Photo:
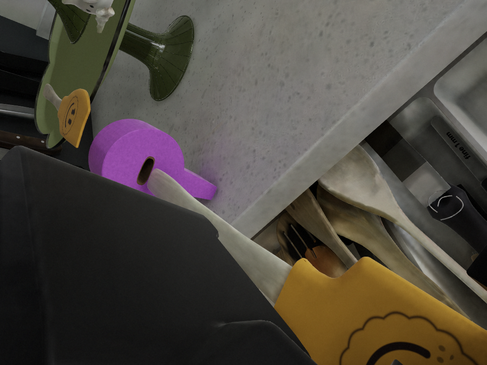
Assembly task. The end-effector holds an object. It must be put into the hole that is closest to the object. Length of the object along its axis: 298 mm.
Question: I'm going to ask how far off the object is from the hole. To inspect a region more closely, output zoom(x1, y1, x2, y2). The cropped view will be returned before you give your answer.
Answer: zoom(110, 110, 210, 210)
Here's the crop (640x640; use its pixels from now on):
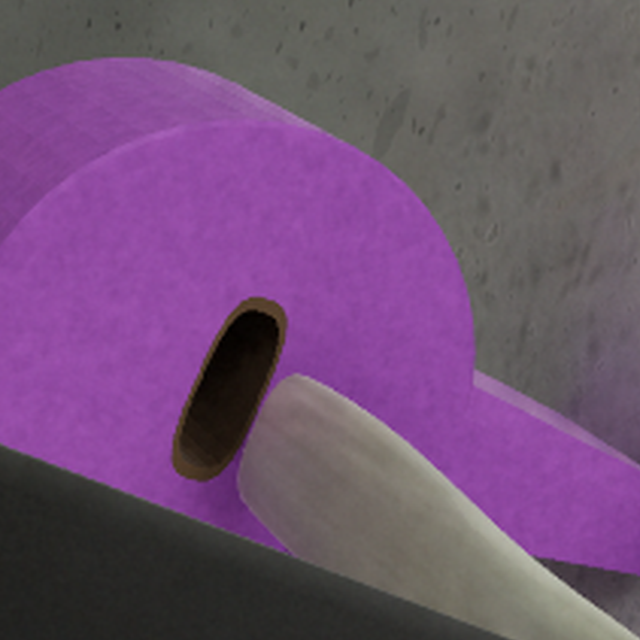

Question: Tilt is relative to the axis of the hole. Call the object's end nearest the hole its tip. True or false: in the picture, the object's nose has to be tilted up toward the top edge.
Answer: True

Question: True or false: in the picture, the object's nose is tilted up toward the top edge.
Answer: False

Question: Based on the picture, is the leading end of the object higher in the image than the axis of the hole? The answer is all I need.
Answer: No

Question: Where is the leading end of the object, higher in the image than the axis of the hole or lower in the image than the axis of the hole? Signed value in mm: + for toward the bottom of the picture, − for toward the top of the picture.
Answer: +3.1

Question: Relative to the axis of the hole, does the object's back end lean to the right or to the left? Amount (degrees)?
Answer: Left, 3 deg

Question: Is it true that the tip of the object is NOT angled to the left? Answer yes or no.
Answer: yes

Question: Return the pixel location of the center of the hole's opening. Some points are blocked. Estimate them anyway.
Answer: (229, 389)

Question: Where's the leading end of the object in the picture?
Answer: (266, 429)

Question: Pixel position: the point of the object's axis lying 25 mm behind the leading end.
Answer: (334, 487)

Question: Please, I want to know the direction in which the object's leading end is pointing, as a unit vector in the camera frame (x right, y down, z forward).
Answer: [-0.53, -0.29, 0.80]

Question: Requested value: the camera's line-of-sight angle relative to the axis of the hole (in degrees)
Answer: 28 deg

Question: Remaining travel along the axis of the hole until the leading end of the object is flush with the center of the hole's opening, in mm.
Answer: 9.1 mm

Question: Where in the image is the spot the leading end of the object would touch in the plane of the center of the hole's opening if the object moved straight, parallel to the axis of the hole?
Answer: (240, 409)
